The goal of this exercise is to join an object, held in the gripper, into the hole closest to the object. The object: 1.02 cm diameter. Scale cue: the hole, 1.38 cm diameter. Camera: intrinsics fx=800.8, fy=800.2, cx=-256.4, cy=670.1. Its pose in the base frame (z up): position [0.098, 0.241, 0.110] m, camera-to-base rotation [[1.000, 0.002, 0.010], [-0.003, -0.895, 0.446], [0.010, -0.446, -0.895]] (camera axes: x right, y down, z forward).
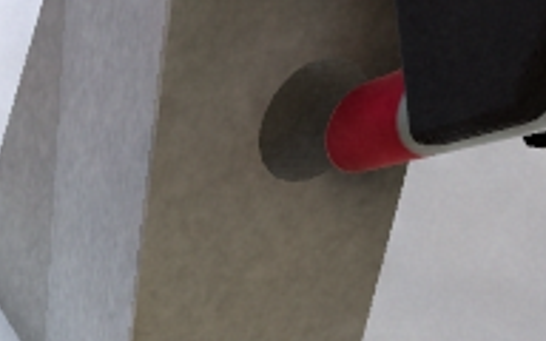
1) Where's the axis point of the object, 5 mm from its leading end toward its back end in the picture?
[384, 122]
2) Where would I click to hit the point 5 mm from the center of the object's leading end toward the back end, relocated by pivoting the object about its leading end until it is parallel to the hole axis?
[382, 128]
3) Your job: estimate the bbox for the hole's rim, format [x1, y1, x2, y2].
[258, 55, 369, 182]
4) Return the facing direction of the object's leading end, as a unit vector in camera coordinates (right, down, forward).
[0.01, -0.41, 0.91]
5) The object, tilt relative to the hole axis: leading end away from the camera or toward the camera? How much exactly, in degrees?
Away, 1°
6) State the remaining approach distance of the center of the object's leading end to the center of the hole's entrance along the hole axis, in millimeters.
0.4 mm
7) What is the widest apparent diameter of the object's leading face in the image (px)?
96 px
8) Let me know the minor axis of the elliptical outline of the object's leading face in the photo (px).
69 px
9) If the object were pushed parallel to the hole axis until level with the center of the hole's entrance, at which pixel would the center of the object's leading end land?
[355, 130]
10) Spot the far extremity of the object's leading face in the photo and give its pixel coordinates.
[395, 128]
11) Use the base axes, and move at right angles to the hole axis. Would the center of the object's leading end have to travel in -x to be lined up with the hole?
Yes
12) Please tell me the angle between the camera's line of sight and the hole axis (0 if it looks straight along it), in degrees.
31°
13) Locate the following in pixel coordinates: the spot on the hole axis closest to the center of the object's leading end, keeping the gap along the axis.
[315, 121]
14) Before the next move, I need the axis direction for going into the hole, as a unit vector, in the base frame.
[0.00, 0.86, -0.51]
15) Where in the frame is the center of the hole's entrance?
[313, 121]
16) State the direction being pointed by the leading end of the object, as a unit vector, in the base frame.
[0.02, 0.78, -0.63]
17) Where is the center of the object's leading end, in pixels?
[357, 130]
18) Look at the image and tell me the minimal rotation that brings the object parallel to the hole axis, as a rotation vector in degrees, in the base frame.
[8, 0, 1]
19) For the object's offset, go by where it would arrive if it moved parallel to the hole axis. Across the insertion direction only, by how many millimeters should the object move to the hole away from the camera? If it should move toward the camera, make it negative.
-6.0 mm
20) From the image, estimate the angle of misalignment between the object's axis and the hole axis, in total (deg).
8°
